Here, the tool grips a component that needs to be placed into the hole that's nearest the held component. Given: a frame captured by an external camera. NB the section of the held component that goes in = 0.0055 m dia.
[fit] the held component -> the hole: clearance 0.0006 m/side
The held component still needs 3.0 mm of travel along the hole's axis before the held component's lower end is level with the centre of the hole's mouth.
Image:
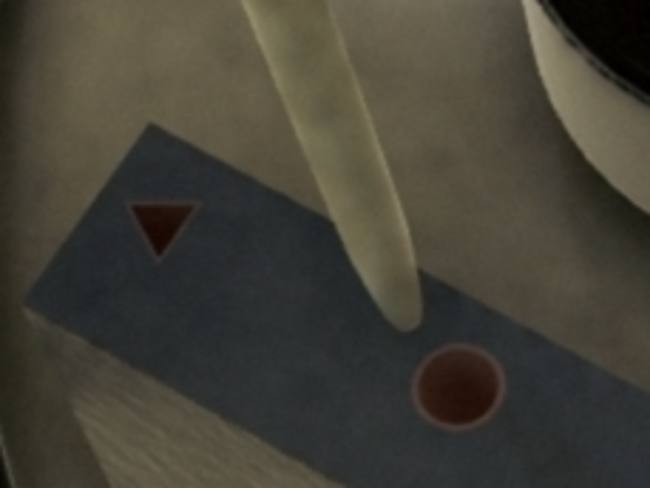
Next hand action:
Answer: Move the component 2.5 mm to the right and 5.8 mm toward the viewer. Then slide it straight in.
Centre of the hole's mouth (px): (458, 386)
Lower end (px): (407, 320)
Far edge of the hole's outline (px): (447, 351)
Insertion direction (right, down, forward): [0.10, 0.40, 0.91]
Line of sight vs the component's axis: 26 degrees
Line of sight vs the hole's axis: 24 degrees
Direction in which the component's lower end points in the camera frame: [0.13, 0.41, 0.90]
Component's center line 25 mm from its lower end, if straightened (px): (368, 192)
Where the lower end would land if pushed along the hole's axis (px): (411, 335)
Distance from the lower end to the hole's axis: 6.3 mm
